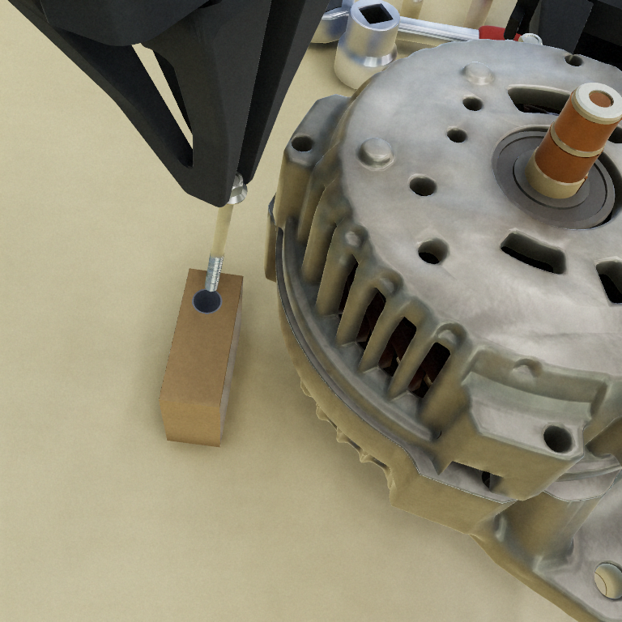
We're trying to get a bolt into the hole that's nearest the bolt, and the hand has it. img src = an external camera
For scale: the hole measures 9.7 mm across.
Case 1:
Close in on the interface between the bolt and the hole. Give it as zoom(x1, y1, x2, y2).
zoom(170, 230, 270, 330)
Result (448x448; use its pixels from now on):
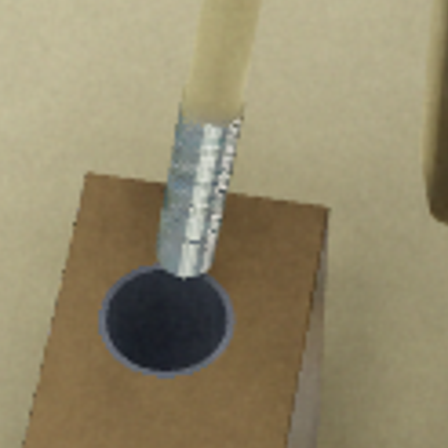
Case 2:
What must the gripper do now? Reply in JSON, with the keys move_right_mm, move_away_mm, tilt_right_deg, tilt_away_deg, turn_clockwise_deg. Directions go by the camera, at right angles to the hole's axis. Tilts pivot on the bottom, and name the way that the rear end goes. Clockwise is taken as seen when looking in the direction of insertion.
{"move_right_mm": -1.6, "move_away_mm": -5.2, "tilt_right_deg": -6, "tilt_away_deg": 4, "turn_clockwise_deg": 0}
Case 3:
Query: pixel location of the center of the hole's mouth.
(166, 319)
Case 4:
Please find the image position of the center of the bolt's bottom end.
(184, 255)
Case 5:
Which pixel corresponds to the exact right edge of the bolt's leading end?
(214, 256)
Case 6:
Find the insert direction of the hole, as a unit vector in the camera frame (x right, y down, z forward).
[-0.12, 0.51, 0.85]
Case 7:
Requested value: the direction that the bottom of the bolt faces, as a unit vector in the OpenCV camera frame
[-0.22, 0.45, 0.87]
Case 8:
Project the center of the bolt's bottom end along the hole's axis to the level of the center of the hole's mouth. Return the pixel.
(184, 264)
